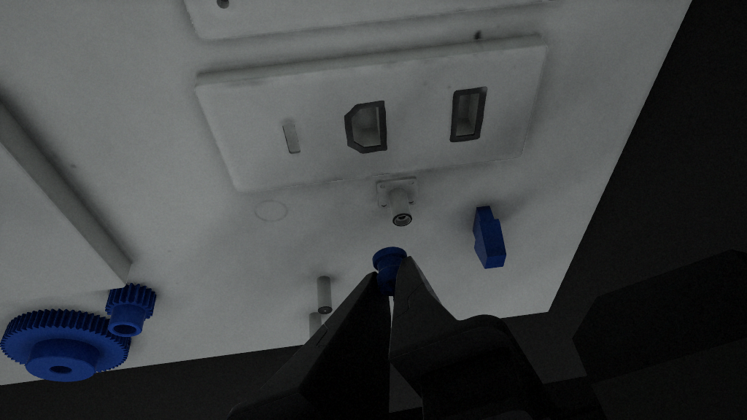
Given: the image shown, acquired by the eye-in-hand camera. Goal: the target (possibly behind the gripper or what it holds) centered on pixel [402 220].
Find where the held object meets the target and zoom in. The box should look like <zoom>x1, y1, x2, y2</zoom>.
<zoom>310, 160, 440, 290</zoom>
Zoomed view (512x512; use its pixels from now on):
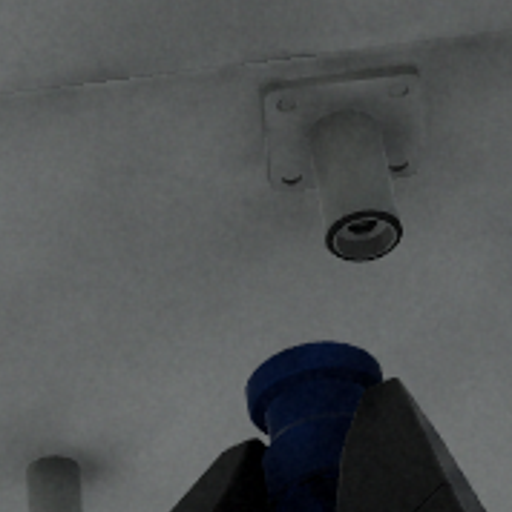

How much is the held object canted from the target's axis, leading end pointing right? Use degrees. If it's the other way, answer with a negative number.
-1.3

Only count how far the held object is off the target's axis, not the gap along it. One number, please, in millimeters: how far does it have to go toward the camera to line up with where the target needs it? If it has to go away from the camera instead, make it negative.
+3.5 mm

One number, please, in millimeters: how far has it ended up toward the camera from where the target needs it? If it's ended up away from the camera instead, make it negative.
-3.5 mm

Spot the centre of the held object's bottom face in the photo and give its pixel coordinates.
[312, 379]

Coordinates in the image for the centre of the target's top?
[364, 239]

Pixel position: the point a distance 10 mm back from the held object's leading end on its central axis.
[328, 460]

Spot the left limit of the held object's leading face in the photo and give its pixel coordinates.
[244, 392]

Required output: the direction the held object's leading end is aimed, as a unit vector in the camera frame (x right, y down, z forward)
[-0.14, -0.76, 0.64]

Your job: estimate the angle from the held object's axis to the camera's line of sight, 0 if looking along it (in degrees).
56.4°

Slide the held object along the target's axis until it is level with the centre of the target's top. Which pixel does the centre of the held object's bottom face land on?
[294, 272]
